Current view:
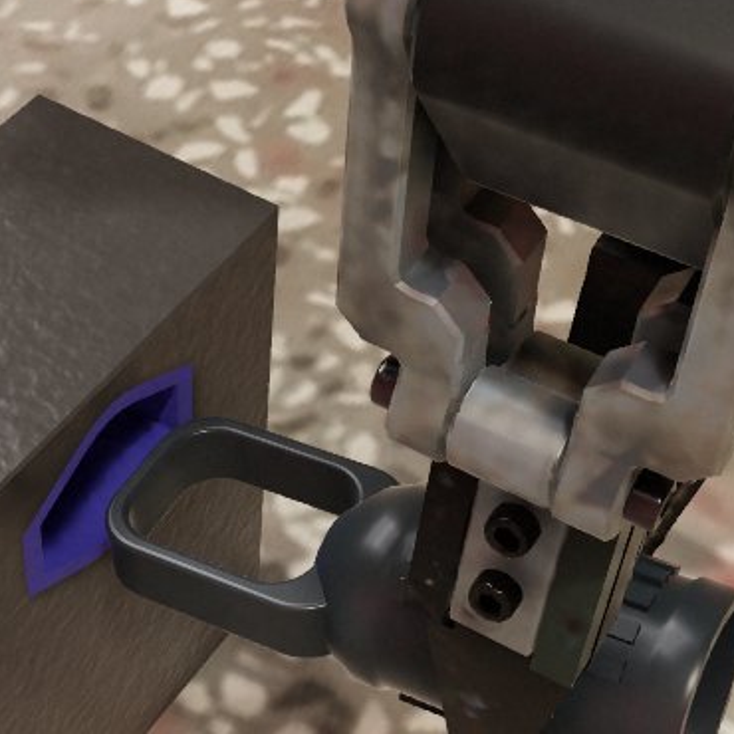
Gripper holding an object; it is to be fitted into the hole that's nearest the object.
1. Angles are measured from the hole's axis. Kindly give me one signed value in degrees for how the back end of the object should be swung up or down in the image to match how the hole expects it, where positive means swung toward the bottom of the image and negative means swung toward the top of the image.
+8°
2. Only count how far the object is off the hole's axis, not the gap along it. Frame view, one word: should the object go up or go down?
down
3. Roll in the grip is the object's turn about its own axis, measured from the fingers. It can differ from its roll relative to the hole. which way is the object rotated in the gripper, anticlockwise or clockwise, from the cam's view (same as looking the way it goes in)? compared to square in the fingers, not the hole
anticlockwise
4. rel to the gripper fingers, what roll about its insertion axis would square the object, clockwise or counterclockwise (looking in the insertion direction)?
clockwise
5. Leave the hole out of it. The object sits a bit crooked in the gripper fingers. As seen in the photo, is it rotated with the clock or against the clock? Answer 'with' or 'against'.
against
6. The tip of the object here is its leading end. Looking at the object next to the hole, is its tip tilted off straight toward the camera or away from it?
Its tip is tilted off away from the camera.
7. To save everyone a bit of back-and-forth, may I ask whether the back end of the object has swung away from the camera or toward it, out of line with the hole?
Toward
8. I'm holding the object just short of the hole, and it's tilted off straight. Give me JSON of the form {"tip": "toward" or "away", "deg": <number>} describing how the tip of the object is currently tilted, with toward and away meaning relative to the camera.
{"tip": "away", "deg": 6}
